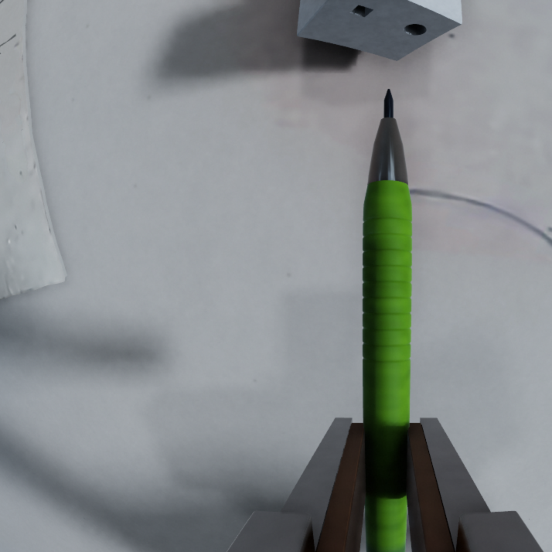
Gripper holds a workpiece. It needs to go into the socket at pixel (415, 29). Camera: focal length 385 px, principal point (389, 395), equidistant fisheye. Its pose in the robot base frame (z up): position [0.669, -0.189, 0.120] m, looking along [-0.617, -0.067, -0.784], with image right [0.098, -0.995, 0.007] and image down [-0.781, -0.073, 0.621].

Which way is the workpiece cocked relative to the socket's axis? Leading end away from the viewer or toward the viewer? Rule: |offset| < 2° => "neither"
away

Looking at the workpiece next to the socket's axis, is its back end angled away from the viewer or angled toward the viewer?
toward

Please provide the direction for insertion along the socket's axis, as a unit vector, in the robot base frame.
[0.94, 0.08, -0.33]

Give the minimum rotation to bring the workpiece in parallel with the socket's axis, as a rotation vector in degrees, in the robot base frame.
[1, -5, 0]

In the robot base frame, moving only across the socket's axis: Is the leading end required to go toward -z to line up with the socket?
yes

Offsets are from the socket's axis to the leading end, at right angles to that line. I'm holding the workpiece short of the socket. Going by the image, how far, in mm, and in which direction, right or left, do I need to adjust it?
5.7 mm, right

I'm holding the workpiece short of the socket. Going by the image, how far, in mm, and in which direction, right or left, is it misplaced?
5.7 mm, left

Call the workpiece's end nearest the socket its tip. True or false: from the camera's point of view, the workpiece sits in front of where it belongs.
True

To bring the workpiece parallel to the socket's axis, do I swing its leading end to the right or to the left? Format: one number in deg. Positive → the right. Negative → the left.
0
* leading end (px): (388, 89)
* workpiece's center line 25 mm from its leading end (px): (387, 195)
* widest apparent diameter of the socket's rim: 23 px
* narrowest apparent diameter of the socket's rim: 11 px
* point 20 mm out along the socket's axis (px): (415, 100)
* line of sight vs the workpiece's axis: 59°
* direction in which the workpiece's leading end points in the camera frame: [0.01, -0.97, -0.25]
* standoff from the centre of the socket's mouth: 0.0184 m
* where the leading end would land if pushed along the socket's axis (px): (389, 24)
